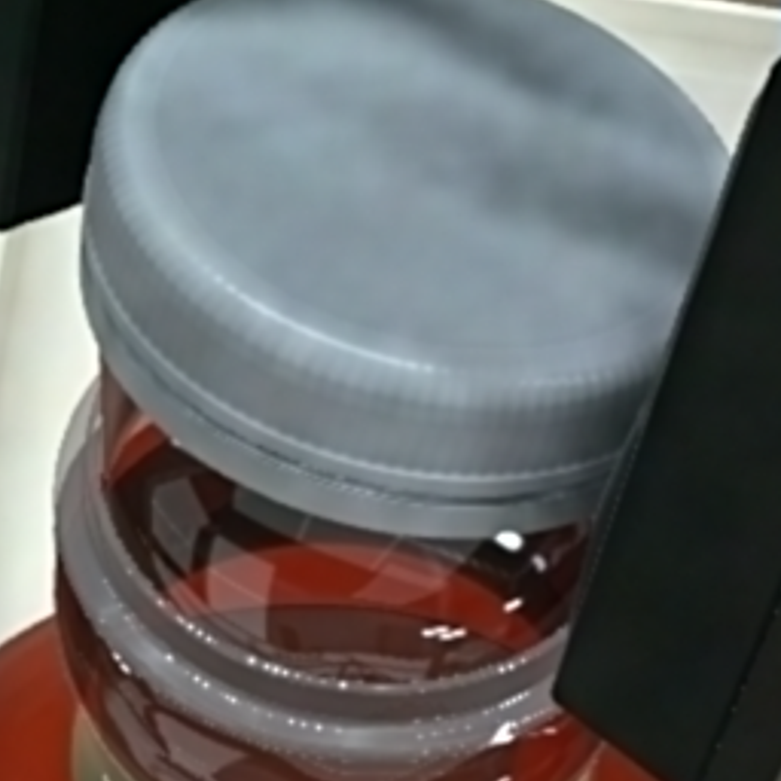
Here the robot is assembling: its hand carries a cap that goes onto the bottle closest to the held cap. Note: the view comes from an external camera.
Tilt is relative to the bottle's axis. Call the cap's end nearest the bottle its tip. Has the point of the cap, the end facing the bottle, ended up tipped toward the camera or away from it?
Toward the camera
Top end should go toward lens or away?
toward
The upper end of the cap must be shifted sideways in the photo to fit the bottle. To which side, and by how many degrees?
Left, 3°
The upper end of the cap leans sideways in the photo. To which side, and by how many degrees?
Right, 3°
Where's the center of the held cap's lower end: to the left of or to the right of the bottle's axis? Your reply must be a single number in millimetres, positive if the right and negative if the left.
+1
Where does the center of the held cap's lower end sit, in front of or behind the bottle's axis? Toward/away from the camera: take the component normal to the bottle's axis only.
Behind
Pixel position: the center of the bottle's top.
(381, 365)
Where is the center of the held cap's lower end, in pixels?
(412, 297)
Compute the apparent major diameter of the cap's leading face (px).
654
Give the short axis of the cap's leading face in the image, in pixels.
438
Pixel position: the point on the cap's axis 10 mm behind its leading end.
(437, 177)
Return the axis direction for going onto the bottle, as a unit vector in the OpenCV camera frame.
[-0.24, 0.54, 0.80]
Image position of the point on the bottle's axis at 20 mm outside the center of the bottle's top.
(409, 143)
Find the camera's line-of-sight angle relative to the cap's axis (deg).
47
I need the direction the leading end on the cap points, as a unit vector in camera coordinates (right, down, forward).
[-0.28, 0.61, 0.74]
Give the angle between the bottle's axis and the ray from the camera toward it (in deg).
40
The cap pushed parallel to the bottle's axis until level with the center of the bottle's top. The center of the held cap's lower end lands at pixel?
(405, 349)
